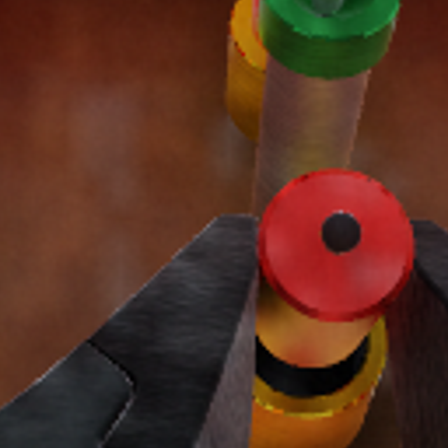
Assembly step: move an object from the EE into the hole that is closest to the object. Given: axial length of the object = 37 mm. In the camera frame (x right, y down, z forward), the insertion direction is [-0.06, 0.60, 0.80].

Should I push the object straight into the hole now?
Not yet. Tilt the object's back end 15° away from the viewer, pivoting on its bottom. Shift the object 1.5 mm toward the viewer. Then slide it straight in.
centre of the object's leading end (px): (309, 307)
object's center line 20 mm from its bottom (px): (325, 270)
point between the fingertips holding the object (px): (319, 269)
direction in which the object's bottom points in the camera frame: [-0.03, 0.37, 0.93]
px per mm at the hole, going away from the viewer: 7.8
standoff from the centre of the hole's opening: 4.3 mm
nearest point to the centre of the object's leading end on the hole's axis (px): (307, 318)
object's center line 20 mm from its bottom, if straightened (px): (329, 220)
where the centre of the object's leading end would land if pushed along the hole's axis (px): (306, 322)
